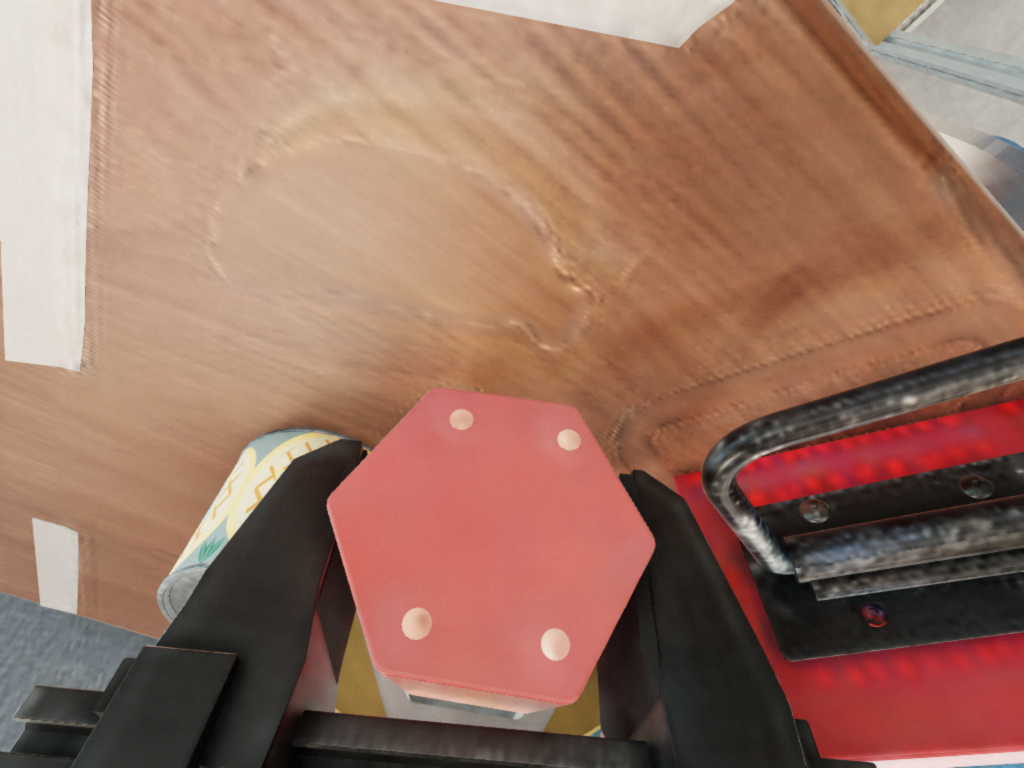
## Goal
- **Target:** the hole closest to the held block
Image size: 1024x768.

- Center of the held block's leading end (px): [481, 590]
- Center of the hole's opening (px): [476, 608]
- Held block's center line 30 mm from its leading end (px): [489, 543]
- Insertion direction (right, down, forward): [-0.11, 0.59, 0.80]
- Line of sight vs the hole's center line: 13°
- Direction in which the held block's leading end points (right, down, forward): [-0.09, 0.55, 0.83]
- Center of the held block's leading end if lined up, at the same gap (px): [480, 587]
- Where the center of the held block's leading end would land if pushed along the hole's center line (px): [476, 610]

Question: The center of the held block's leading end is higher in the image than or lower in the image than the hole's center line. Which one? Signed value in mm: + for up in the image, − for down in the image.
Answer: -0.5

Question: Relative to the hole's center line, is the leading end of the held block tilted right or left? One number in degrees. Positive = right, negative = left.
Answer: 1

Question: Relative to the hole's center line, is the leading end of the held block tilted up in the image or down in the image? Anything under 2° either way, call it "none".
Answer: Up

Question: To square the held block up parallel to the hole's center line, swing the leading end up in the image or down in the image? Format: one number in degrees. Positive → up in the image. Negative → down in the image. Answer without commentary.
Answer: -3
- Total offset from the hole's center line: 0.5 mm
